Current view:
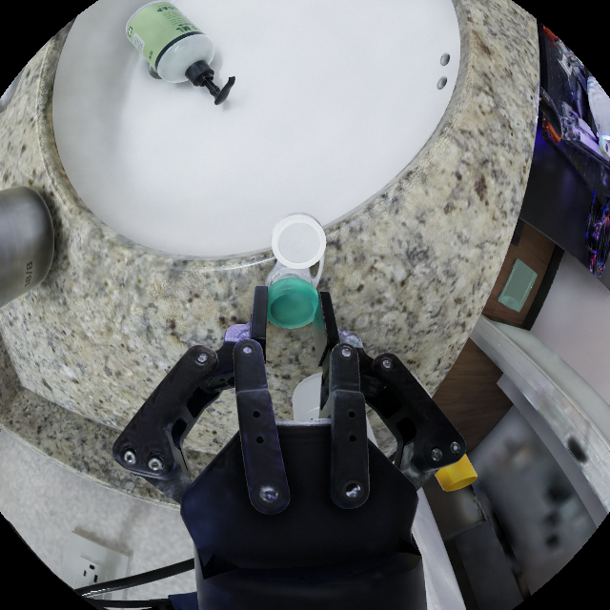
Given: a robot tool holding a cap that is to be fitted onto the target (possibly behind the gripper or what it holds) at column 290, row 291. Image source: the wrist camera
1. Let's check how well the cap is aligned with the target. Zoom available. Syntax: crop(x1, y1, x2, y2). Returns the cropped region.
crop(240, 250, 340, 350)
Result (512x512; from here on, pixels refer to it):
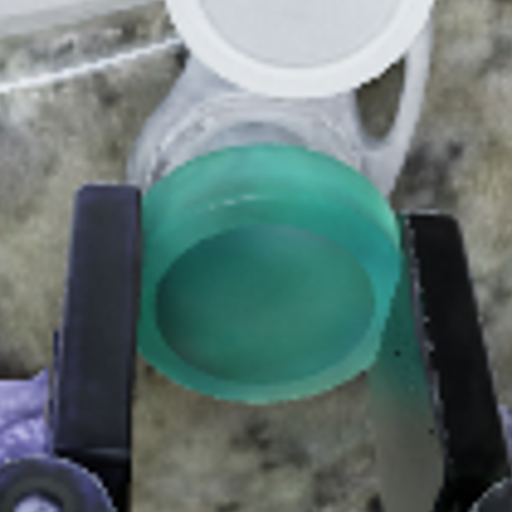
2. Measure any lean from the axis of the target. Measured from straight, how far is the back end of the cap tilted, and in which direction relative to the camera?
16°, away from the camera
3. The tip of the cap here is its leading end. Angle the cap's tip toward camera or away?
away
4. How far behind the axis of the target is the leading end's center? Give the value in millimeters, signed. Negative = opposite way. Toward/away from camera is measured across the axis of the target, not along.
0
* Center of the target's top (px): (257, 213)
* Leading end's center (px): (261, 252)
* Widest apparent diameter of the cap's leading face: 276 px
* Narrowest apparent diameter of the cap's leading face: 208 px
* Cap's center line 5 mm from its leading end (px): (263, 283)
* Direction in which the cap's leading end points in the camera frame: [-0.08, -0.68, 0.73]
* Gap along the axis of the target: 11 mm
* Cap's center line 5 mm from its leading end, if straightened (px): (263, 272)
